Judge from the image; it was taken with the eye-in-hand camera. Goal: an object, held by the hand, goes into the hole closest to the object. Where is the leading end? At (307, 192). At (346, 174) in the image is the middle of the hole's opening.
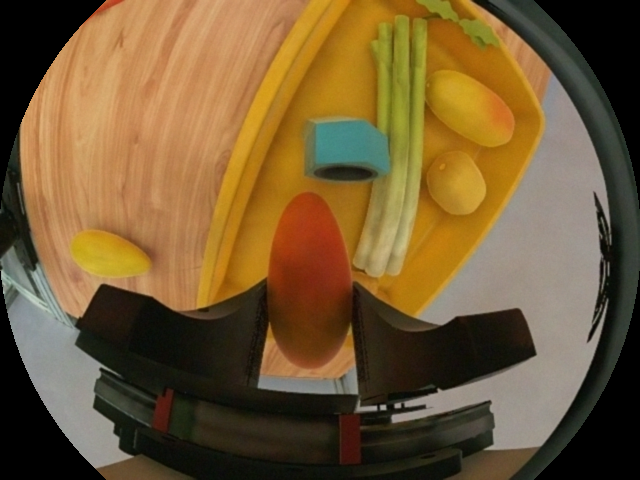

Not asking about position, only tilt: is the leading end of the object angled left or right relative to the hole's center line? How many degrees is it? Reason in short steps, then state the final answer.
Leading end at (307, 192)
50 mm back along its center line: (308, 270)
If it were straight, that would be at (307, 269)
The difference has a component of 1.1 px right
At about 1.56 px/mm, that's 1.1 / 1.56 = 0.7 mm
Its rear end leans asin(0.7 / 50) = 1° that way, so its leading end points left
Final answer: Left, 1°
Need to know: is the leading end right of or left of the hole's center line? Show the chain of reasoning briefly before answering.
Leading end at (307, 192), hole at (346, 174)
Gap along the axis ≈ 13.2 mm
Pushed straight in, it lands at (308, 172)
Its miss has a component of 38.3 px left
Scale that way ≈ 1.51 px/mm
Offset = 38.3 / 1.51 = 25.4 mm
Final answer: Left
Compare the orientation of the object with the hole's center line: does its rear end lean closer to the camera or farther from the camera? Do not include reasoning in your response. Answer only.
Closer
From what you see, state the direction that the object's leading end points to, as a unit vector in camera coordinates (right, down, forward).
[-0.01, -1.00, 0.03]
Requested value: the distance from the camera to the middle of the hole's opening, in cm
15.1 cm
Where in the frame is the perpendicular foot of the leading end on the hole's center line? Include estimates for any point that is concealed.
(346, 193)
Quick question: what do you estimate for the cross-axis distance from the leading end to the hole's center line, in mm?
25.7 mm
